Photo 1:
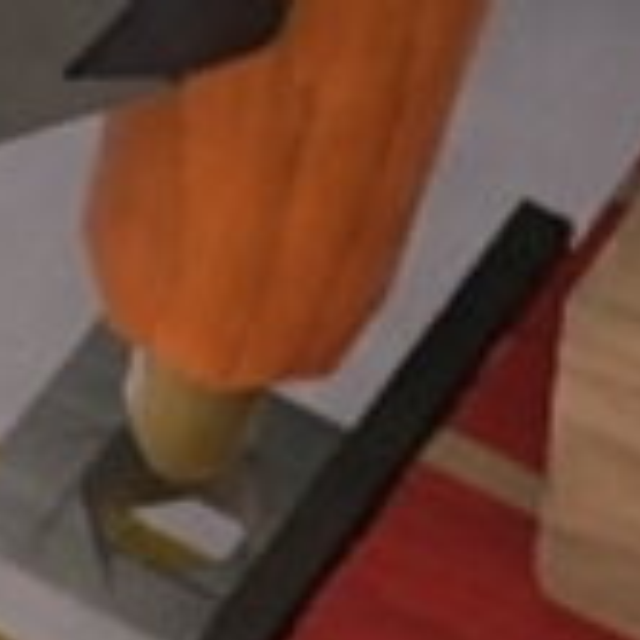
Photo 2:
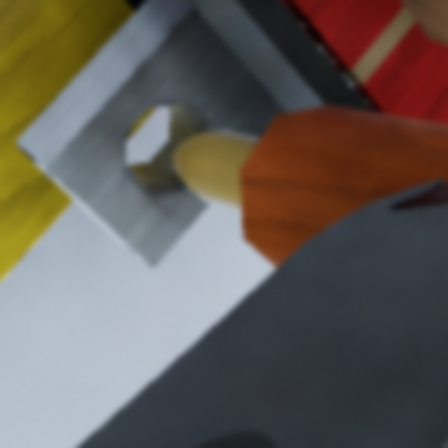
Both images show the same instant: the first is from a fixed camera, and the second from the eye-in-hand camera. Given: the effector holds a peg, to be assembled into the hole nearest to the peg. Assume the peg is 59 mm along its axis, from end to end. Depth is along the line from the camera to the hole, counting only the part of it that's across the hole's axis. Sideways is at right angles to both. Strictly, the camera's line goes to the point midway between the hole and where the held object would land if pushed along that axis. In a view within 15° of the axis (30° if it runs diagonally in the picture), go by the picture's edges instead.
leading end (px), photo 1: (179, 455)
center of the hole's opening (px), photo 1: (176, 492)
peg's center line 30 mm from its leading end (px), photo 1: (291, 67)
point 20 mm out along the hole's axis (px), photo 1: (170, 227)
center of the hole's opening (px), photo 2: (167, 148)
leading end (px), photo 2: (186, 158)
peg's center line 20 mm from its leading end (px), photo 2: (341, 198)
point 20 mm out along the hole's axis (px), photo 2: (294, 226)
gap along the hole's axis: 3 mm
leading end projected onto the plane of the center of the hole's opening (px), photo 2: (168, 146)
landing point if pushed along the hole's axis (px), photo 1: (179, 494)
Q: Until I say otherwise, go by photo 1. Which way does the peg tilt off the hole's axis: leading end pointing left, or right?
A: left
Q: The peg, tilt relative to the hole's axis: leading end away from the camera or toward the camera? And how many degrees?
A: away, 3°
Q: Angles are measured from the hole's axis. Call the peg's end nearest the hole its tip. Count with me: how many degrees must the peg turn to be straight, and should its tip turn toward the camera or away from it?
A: 3 degrees, toward the camera.
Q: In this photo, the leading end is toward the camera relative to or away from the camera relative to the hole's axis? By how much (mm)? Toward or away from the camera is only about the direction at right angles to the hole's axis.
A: 0 mm
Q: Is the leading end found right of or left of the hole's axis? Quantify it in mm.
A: 0 mm
